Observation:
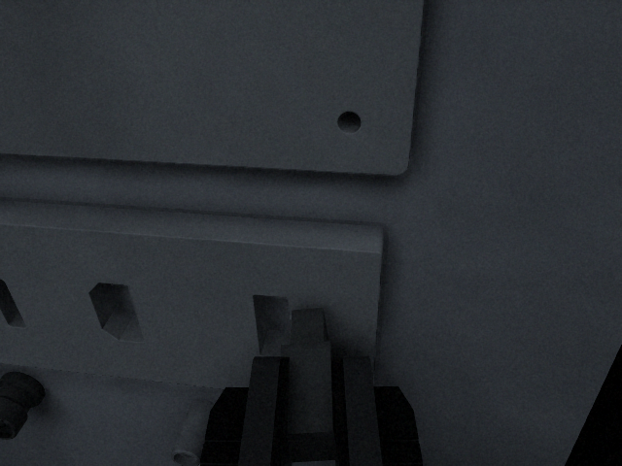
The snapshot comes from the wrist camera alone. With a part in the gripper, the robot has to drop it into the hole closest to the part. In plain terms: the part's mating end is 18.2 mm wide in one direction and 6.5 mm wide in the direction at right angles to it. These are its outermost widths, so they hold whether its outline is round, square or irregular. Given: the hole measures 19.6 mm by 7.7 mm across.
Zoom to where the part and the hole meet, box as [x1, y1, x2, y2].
[210, 206, 470, 466]
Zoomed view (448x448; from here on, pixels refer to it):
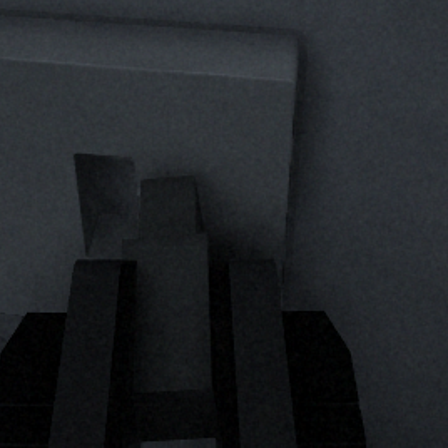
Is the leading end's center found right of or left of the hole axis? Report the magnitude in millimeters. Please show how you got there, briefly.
Leading end at [177, 227], hole at [108, 211]
Gap along the axis ≈ 1.6 mm
Pushed straight in, it lands at [179, 217]
Its miss has a component of 70.2 px right
Scale that way ≈ 7.8 px/mm
Offset = 70.2 / 7.8 = 9.0 mm
Final answer: 9.0 mm right
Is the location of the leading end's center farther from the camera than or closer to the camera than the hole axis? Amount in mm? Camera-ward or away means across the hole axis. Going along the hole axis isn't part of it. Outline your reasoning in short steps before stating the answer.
Leading end at [177, 227], hole at [108, 211]
Gap along the axis ≈ 1.6 mm
Pushed straight in, it lands at [179, 217]
Its miss has a component of 11.2 px closer to the camera
Scale that way ≈ 5.3 px/mm
Offset = 11.2 / 5.3 = 2.1 mm
Final answer: 2.1 mm closer
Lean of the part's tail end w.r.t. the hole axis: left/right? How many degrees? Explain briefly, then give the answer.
Leading end at [177, 227]
20 mm back along its center line: [176, 369]
If it were straight, that would be at [150, 364]
The difference has a component of 26.5 px right
At about 9.19 px/mm, that's 26.5 / 9.19 = 2.9 mm
Its tail end leans asin(2.9 / 20) = 8° that way, so its leading end points left
Final answer: 8° right
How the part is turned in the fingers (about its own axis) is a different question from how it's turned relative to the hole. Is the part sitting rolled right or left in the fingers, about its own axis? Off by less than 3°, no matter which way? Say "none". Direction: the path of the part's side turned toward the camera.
left
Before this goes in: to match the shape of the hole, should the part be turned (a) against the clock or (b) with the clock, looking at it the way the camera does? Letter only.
b
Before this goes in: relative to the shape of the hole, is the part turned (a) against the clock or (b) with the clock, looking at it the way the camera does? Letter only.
a
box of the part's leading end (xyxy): [141, 175, 211, 274]
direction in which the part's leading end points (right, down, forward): [0.01, -0.62, 0.79]
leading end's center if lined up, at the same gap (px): [106, 221]
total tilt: 8°
